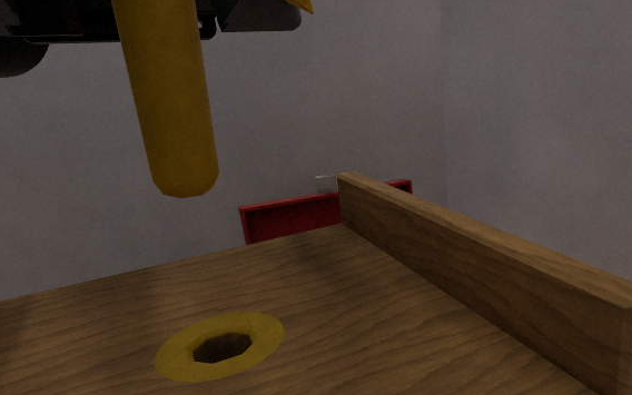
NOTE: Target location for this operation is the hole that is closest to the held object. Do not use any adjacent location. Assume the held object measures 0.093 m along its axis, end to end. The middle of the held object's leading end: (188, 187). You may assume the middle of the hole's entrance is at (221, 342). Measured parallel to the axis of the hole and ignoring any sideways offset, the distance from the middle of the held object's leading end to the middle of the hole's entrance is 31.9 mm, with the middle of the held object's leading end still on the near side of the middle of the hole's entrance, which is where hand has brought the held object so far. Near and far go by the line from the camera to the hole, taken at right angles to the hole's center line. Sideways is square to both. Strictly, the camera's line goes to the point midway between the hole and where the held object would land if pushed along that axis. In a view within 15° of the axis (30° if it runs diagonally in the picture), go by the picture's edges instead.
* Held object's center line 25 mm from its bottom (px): (159, 30)
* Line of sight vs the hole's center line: 61°
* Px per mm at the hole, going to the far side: 2.5
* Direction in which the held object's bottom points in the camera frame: [-0.08, 0.84, 0.53]
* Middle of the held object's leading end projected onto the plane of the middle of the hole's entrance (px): (224, 349)
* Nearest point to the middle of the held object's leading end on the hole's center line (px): (186, 184)
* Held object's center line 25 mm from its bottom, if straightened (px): (152, 27)

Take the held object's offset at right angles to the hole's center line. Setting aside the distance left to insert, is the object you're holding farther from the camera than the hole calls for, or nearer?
Nearer

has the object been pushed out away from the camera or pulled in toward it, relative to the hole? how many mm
pulled in toward the camera, 2.7 mm

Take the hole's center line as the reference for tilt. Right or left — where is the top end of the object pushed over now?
It is pushed over to the right.

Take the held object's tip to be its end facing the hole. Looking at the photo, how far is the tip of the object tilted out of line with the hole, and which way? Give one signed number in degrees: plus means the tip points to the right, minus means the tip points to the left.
-2°

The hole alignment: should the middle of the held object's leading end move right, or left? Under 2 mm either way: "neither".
neither

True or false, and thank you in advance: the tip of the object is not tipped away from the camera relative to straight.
False

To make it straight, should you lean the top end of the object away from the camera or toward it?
away
